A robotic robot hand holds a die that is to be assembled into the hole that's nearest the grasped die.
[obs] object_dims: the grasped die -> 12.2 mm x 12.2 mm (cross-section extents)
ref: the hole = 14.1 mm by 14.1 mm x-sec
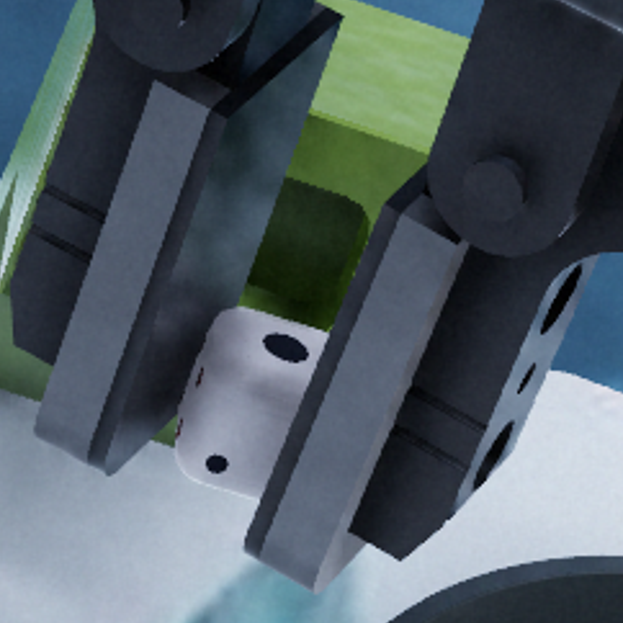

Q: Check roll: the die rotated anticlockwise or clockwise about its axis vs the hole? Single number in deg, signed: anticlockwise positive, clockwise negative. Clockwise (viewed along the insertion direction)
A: 0
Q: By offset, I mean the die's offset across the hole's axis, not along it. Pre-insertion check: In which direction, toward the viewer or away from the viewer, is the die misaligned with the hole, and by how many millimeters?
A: Away from the viewer, 2 mm
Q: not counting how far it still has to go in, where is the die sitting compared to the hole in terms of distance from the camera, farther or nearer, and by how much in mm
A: farther, 2 mm
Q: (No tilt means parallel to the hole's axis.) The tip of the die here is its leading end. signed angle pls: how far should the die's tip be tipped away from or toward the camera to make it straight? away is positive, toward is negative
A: +6°
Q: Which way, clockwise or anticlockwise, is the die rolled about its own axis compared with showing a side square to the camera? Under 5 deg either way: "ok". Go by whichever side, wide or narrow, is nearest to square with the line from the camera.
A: clockwise
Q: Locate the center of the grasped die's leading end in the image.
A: (264, 366)
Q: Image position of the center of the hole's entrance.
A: (273, 252)
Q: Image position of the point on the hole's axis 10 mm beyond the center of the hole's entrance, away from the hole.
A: (269, 303)
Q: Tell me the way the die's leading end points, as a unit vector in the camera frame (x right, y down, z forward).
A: [0.06, -0.52, 0.85]
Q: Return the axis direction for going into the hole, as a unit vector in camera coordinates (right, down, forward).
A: [0.07, -0.43, 0.90]
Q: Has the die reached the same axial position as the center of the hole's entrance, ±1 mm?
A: no
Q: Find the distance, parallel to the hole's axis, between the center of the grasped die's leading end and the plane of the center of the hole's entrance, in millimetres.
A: 17 mm
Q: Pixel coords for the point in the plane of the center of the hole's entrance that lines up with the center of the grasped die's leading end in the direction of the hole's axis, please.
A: (272, 278)
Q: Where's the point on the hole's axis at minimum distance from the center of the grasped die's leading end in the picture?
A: (265, 339)
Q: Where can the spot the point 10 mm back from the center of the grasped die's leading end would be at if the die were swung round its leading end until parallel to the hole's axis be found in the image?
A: (259, 421)
